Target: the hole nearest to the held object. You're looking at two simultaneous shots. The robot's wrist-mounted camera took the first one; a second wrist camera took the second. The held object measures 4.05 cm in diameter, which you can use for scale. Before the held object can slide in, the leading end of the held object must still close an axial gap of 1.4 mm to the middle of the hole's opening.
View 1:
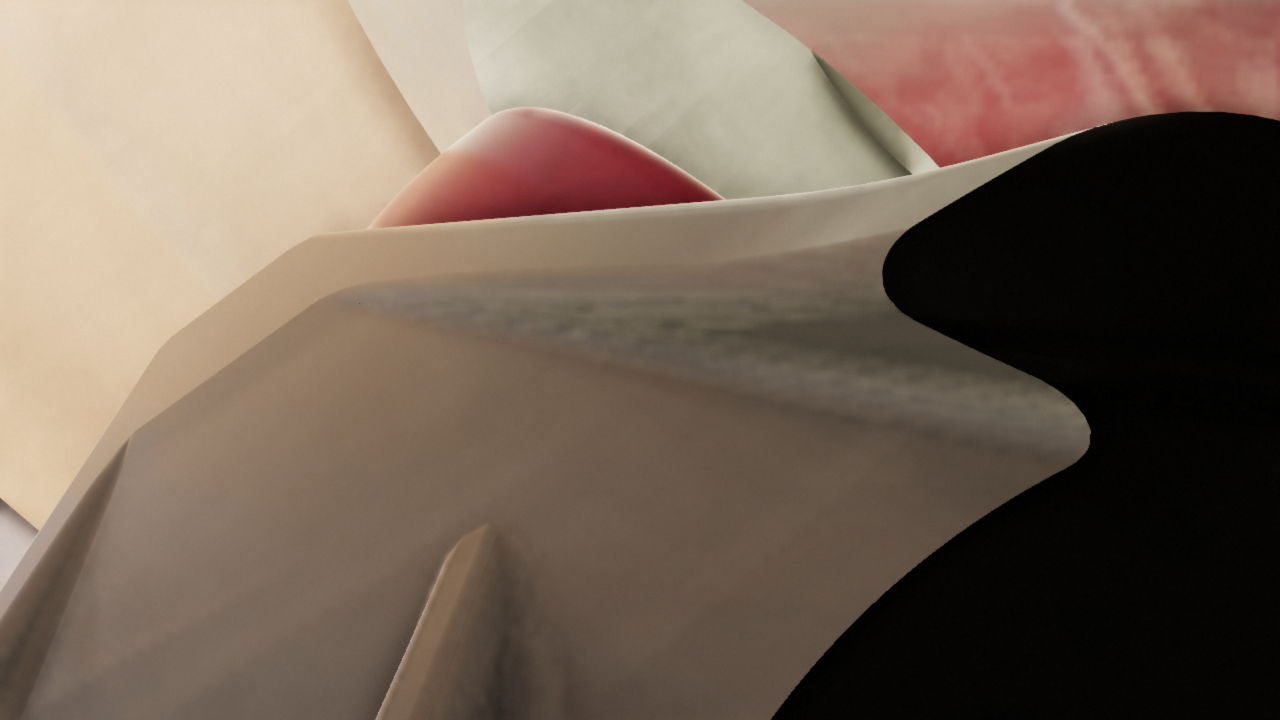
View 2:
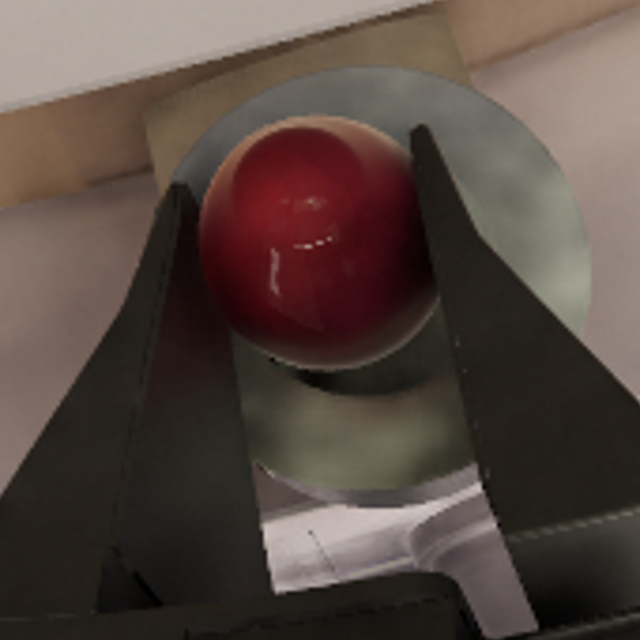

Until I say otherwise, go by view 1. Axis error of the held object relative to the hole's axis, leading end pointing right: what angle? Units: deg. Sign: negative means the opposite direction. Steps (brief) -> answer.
Leading end at (737, 361)
10 mm back along its center line: (623, 484)
If it were straight, that would be at (620, 480)
The difference has a component of 4.8 px right
At about 17.5 px/mm, that's 4.8 / 17.5 = 0.3 mm
Its tail end leans asin(0.3 / 10) = 2° that way, so its leading end points left
Final answer: -2

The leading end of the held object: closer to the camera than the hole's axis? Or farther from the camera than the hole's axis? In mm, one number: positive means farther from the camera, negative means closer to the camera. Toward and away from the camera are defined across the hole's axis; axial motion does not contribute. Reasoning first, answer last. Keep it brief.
View 1: leading end at (737, 361), hole at (746, 295)
View 2: leading end at (330, 255), hole at (364, 267)
Let g be the gap along the axis, d the offset away from view 1's camera, and s the offset to the right in view 1
s ≈ 2.3 mm
In view 1 it looks 3.2 mm out along the axis: 0.94 g + 0.35 d - 0.01 s = 3.2
In view 2 it looks 3.3 mm out along the axis: 0.26 g + 0.79 d - 0.56 s = 3.3
Solving: g = 1.4 mm, d = 5.3 mm
Final answer: +5.3

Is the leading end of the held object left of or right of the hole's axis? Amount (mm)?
Right, 2.3 mm

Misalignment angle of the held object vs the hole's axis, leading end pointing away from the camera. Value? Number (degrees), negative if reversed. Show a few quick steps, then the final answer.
Leading end at (737, 361)
10 mm back along its center line: (623, 484)
If it were straight, that would be at (620, 480)
The difference has a component of 0.3 px farther from the camera
At about 2.5 px/mm, that's 0.3 / 2.5 = 0.1 mm
Its tail end leans asin(0.1 / 10) = 1° that way, so its leading end points closer to the camera
Final answer: -1
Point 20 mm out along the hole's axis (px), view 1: (481, 559)
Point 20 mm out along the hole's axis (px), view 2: (355, 234)
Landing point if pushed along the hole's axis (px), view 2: (331, 257)
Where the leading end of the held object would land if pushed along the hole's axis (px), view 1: (753, 345)

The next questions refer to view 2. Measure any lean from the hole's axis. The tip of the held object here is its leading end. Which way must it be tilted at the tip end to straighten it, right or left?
left

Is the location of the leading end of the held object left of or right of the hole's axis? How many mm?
Left, 4.8 mm

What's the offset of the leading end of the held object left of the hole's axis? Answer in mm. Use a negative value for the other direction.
+4.8

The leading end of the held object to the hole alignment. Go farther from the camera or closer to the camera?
Closer

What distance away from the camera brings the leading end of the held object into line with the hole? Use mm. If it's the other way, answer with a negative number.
-3.3
